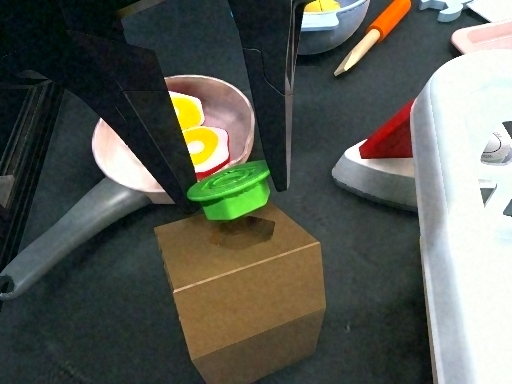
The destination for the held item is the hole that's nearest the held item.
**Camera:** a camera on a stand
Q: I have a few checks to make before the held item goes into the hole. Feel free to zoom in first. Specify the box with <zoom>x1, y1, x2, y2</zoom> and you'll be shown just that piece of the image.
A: <zoom>170, 160, 300, 290</zoom>
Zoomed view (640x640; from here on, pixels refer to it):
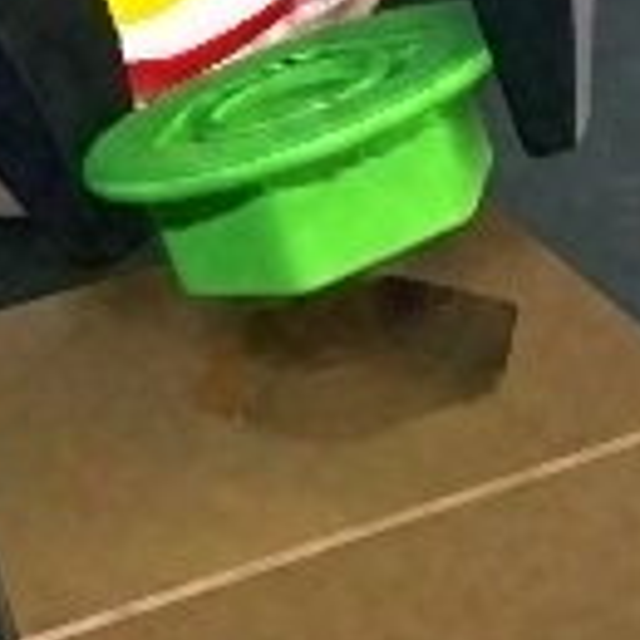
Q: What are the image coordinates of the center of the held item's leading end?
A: (342, 226)
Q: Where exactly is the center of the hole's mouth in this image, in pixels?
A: (358, 353)
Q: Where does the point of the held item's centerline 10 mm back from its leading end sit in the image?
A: (299, 110)
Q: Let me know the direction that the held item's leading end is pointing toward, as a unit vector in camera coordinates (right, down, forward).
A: [0.32, 0.91, 0.28]
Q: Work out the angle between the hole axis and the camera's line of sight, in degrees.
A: 63
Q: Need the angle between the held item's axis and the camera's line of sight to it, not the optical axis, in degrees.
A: 73
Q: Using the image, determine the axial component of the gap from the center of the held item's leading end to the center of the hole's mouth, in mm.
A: 12.2
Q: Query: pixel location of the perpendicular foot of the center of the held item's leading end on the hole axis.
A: (334, 219)
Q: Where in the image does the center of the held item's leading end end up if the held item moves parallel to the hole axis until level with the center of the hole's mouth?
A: (365, 361)
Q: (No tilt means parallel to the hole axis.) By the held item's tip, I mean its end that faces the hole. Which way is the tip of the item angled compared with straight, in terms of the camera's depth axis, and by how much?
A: Toward the camera, 6°
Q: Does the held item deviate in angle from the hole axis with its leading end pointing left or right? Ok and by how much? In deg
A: 10° right
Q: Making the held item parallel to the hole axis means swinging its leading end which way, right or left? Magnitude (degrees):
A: 10° left
